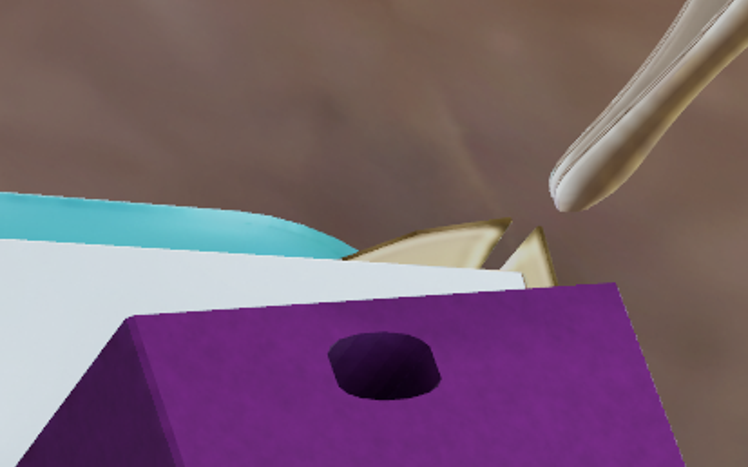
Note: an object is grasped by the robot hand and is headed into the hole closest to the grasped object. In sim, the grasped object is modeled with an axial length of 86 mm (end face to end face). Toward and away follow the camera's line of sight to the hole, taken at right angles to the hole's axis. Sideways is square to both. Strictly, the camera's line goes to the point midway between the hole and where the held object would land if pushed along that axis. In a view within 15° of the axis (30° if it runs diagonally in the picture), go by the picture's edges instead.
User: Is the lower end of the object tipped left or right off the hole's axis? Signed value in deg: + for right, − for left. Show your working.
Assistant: Lower end at [568, 199]
20 mm back along its center line: [691, 54]
If it were straight, that would be at [687, 55]
The difference has a component of 3.1 px right
At about 13.59 px/mm, that's 3.1 / 13.59 = 0.2 mm
Its top leans asin(0.2 / 20) = 1° that way, so its lower end points left
Final answer: -1
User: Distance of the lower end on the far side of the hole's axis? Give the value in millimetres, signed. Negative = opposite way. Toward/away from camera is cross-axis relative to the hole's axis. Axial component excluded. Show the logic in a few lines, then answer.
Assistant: Lower end at [568, 199], hole at [384, 366]
Gap along the axis ≈ 25.5 mm
Pushed straight in, it lands at [427, 368]
Its miss has a component of 25.0 px away from the camera
Scale that way ≈ 9.55 px/mm
Offset = 25.0 / 9.55 = 2.6 mm
Final answer: 2.6
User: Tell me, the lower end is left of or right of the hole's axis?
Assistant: Right
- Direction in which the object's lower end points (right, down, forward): [-0.47, 0.52, 0.71]
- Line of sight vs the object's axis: 44 degrees
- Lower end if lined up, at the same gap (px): [524, 195]
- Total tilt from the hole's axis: 1 degree
